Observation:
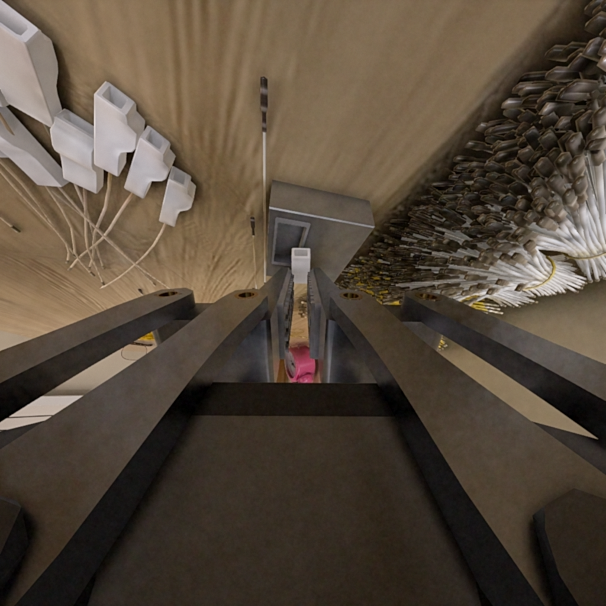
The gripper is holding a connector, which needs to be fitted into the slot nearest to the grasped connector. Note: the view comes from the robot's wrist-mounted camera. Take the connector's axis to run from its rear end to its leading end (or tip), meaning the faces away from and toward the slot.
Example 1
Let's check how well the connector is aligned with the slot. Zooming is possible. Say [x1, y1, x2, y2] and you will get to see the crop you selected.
[250, 190, 350, 290]
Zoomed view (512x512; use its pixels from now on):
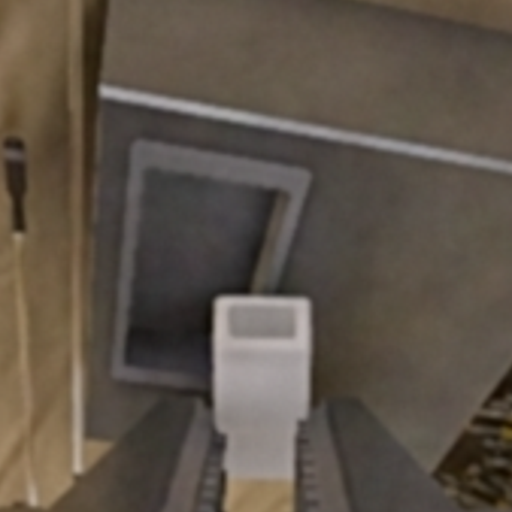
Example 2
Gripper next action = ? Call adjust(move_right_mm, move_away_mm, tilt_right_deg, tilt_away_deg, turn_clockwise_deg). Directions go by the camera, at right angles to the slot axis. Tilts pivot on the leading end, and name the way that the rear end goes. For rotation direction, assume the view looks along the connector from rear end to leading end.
adjust(-7.6, -10.0, 0, 0, 11)
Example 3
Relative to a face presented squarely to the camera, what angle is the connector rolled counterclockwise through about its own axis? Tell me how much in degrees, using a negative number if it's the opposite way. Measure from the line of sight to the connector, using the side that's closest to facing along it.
0
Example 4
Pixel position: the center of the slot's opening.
(196, 289)
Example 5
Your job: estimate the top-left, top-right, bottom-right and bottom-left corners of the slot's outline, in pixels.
(143, 165), (293, 191), (236, 381), (122, 366)
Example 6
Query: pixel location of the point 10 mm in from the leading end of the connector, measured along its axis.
(261, 445)
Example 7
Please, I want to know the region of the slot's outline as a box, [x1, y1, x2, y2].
[122, 165, 293, 381]
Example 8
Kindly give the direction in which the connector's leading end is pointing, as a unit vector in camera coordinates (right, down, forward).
[0.01, -0.91, 0.41]
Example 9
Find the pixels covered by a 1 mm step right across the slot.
9.2
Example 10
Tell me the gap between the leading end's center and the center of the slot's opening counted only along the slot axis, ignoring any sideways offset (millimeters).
3.4 mm
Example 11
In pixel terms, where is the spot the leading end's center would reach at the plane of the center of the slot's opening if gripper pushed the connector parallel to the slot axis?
(262, 349)
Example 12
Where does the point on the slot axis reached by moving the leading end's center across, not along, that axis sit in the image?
(195, 314)
